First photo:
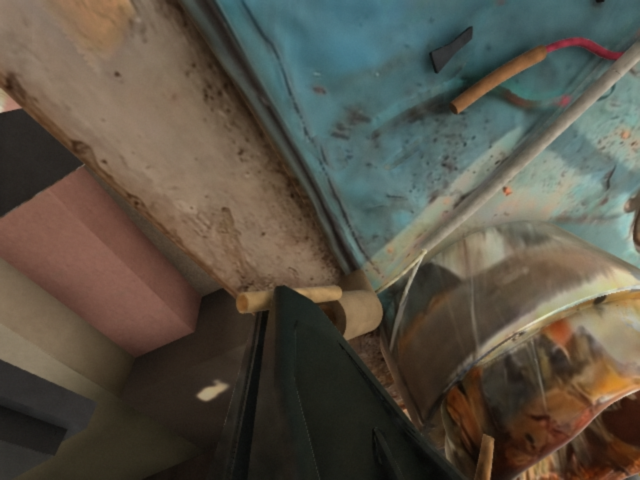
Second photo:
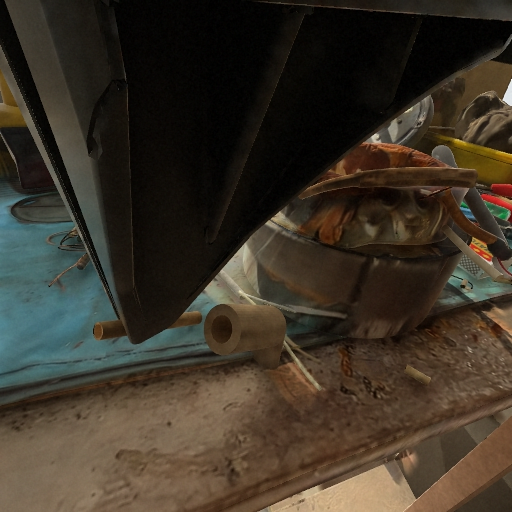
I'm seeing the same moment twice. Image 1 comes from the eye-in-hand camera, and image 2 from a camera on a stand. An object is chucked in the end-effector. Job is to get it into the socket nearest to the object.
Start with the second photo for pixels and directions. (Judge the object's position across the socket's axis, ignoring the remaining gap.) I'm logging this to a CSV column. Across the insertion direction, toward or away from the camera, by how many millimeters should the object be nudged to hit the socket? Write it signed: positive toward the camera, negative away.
10
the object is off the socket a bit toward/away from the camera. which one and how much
away, 10 mm
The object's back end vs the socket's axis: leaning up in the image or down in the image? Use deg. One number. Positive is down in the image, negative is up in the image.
5
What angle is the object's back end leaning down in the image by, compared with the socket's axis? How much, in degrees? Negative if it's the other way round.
5
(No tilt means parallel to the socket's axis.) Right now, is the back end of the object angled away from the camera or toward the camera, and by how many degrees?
Toward the camera, 2 degrees
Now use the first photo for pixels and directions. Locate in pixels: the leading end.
(336, 292)
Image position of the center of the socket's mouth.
(323, 319)
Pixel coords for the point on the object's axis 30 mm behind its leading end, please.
(263, 300)
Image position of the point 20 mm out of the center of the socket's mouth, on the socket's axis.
(284, 328)
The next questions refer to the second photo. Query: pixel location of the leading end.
(197, 317)
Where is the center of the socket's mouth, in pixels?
(221, 329)
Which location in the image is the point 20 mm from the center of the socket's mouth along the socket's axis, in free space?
(174, 332)
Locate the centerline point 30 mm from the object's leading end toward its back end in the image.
(119, 328)
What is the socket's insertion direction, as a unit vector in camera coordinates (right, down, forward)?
[0.57, 0.16, 0.81]
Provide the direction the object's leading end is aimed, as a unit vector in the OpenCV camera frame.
[0.54, 0.08, 0.84]
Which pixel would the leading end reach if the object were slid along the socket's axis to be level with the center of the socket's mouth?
(200, 317)
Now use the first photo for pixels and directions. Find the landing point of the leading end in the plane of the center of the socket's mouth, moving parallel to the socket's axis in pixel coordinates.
(338, 292)
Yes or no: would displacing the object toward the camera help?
No
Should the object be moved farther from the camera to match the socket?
Yes
